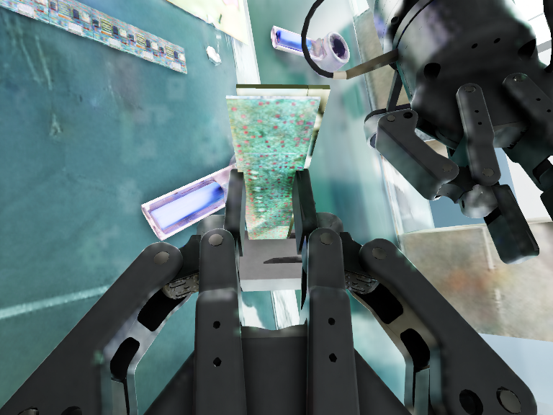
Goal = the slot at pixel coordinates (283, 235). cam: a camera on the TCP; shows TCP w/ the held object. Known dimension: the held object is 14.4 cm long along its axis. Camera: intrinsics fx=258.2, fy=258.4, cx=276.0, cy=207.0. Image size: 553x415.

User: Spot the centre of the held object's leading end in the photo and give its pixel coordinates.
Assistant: (269, 236)

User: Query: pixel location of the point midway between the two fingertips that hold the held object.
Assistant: (269, 180)

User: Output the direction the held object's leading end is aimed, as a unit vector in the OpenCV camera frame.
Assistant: [-0.04, 0.43, 0.90]

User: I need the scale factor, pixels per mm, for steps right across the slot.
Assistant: 1.2

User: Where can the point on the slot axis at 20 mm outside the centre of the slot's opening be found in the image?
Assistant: (285, 226)

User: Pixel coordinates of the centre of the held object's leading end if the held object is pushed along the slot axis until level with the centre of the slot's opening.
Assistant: (269, 237)

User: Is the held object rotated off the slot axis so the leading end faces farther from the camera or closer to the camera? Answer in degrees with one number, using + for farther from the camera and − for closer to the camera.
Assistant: +1

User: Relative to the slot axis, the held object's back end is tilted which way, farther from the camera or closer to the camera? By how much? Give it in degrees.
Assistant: closer, 1°

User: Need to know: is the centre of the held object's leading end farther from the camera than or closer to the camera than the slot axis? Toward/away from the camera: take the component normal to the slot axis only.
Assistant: closer

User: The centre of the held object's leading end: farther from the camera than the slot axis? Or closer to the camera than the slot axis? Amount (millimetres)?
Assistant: closer, 2.7 mm
